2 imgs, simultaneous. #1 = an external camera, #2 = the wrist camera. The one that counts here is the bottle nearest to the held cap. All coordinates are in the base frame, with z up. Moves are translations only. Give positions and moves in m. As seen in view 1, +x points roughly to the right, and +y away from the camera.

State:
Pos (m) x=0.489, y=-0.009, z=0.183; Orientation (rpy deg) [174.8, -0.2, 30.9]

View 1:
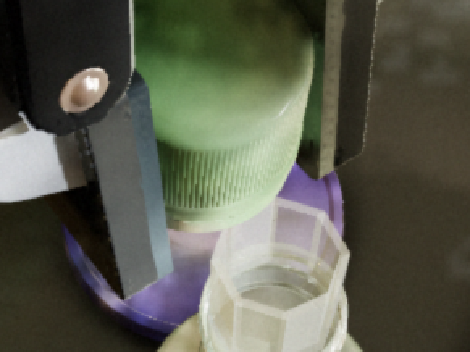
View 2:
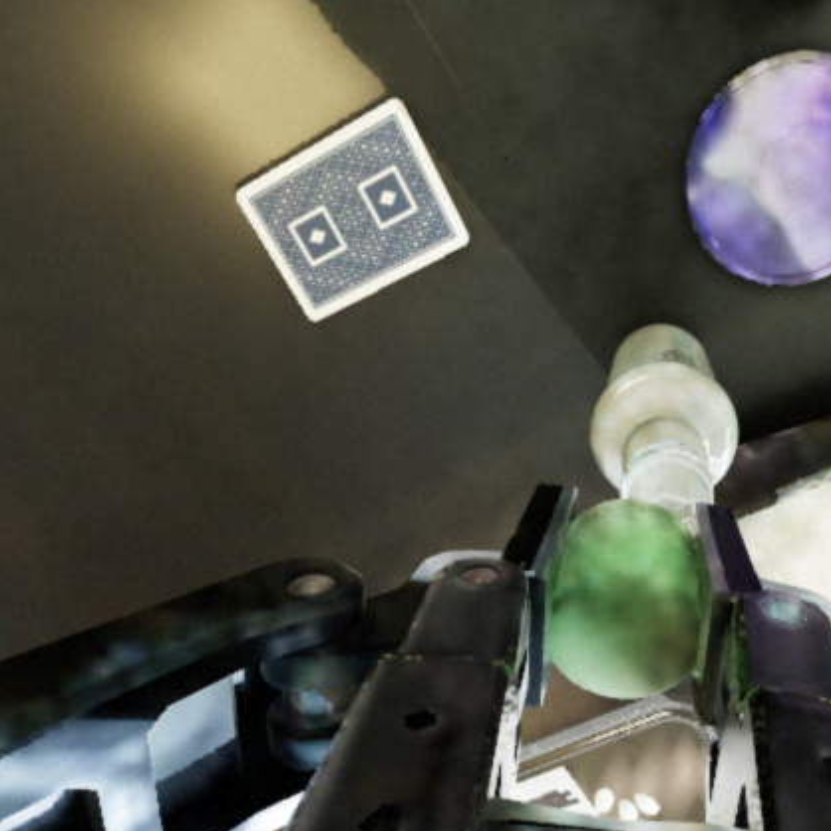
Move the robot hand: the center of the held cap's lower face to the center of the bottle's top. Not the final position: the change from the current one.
x=0.012, y=-0.003, z=-0.027
